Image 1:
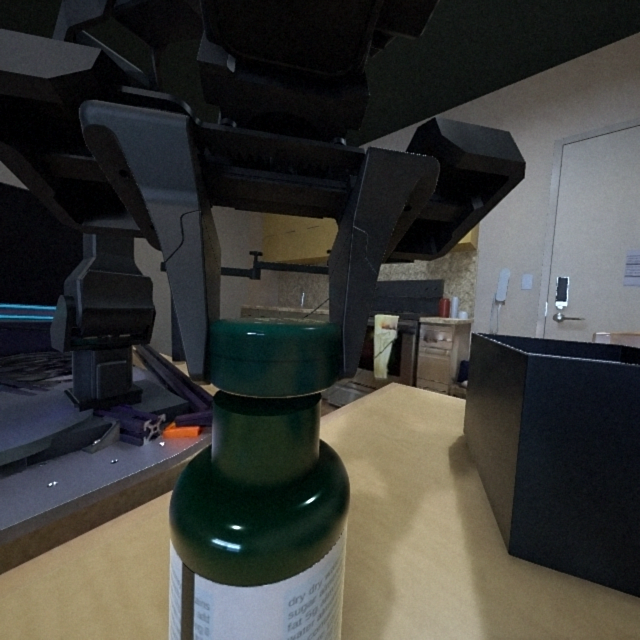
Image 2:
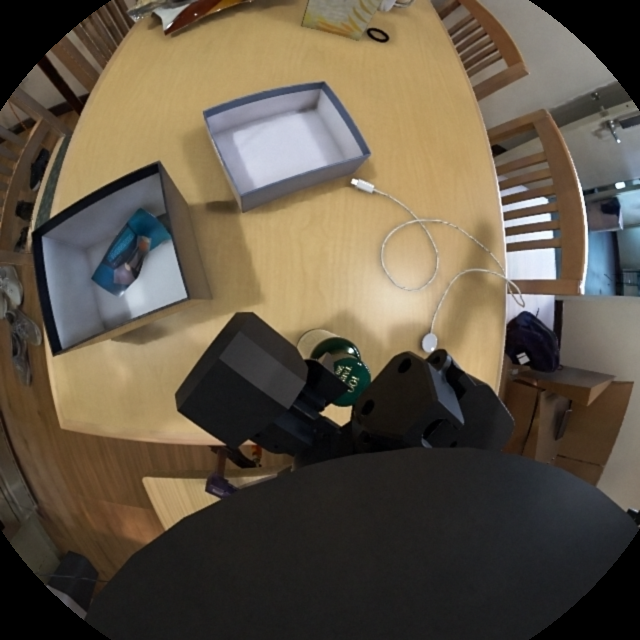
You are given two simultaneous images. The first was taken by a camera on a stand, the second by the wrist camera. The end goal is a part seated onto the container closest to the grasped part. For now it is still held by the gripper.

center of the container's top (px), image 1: (269, 393)
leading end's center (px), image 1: (276, 376)
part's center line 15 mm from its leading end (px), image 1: (278, 330)
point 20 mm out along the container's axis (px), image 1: (272, 326)
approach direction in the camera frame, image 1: [-0.05, 1.00, 0.06]
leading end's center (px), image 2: (340, 376)
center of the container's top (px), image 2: (345, 371)
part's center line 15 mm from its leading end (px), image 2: (346, 382)
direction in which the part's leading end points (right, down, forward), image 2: [-0.25, -0.09, 0.97]
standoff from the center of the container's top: 3 mm
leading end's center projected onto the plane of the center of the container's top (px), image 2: (339, 375)
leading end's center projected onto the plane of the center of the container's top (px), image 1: (276, 386)
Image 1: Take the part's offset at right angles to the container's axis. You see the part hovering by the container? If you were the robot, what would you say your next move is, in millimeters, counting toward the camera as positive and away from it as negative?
+6 mm
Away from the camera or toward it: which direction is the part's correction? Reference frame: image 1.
Toward the camera.
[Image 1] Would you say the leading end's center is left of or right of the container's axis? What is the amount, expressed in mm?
right, 2 mm
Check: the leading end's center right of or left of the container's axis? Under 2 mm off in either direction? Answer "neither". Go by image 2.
left
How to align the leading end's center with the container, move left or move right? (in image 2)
right
